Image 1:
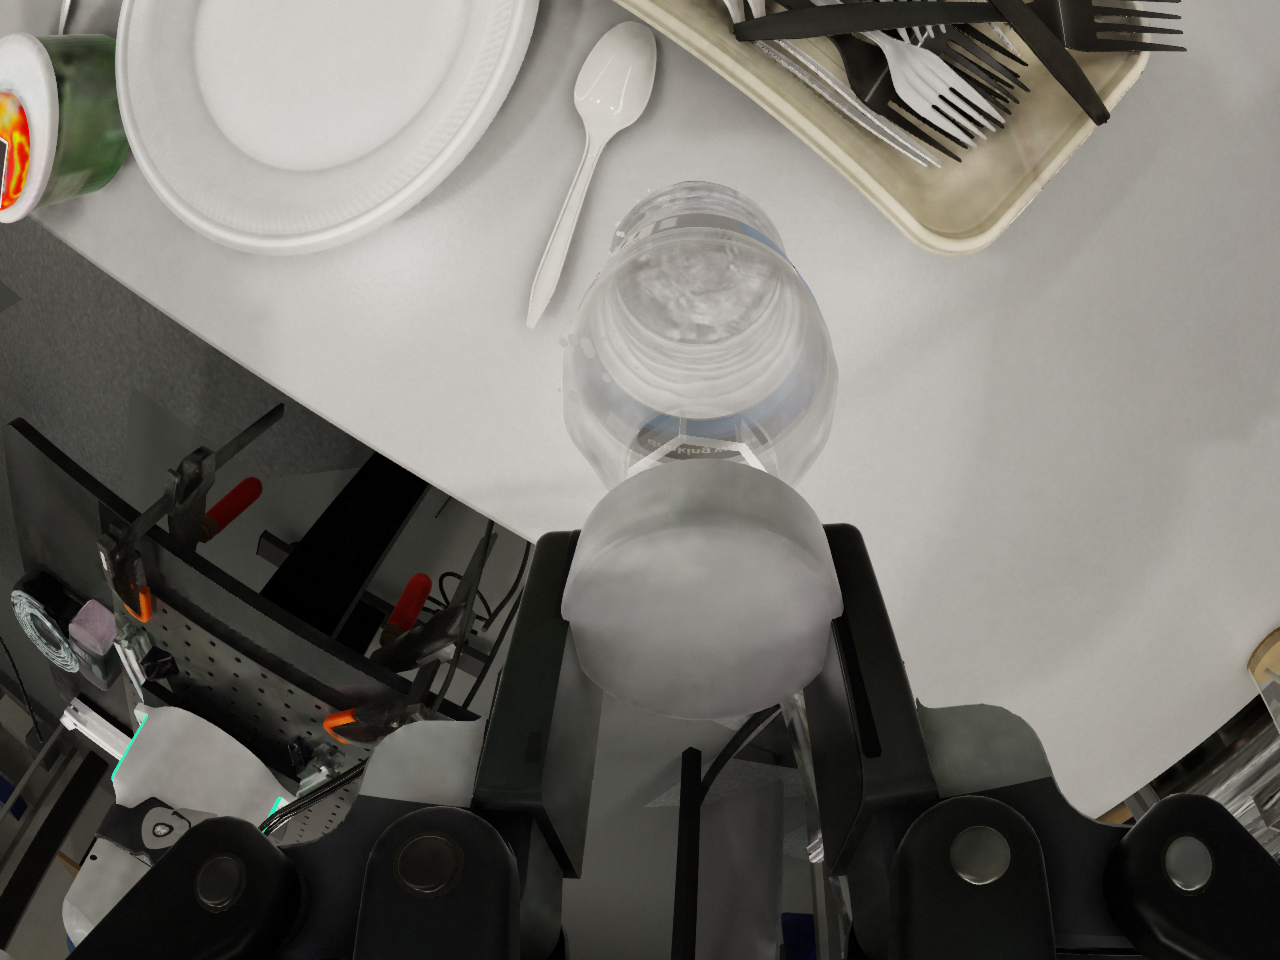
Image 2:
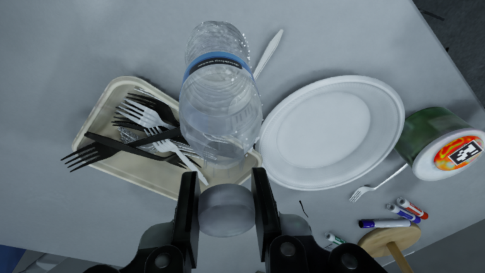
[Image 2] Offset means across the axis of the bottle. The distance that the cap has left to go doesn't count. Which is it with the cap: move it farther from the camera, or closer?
Move it closer to the camera, 5.3 mm.
